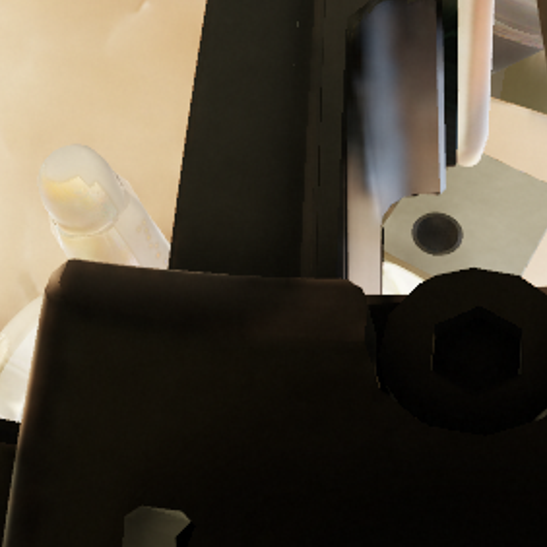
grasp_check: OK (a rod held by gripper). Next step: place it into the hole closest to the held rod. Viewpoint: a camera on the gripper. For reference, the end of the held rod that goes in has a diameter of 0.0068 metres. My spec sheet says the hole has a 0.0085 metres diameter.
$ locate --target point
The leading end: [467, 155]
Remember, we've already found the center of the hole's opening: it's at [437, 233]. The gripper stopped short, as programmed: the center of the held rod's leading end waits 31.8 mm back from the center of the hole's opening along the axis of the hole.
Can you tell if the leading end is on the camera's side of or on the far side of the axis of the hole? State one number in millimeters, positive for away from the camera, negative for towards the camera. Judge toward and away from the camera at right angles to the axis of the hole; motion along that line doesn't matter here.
2.1

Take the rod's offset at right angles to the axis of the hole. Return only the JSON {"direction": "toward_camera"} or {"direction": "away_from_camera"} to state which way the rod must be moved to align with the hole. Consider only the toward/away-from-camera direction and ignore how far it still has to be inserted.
{"direction": "toward_camera"}

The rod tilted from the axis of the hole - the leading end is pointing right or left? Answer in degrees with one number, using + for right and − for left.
9

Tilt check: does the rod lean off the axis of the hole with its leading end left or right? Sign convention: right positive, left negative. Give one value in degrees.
9

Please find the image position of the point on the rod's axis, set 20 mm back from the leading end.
[468, 97]

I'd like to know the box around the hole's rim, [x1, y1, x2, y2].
[416, 215, 458, 251]

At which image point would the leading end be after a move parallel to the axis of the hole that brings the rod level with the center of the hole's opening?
[440, 225]

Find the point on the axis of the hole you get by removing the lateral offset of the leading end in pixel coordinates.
[464, 164]
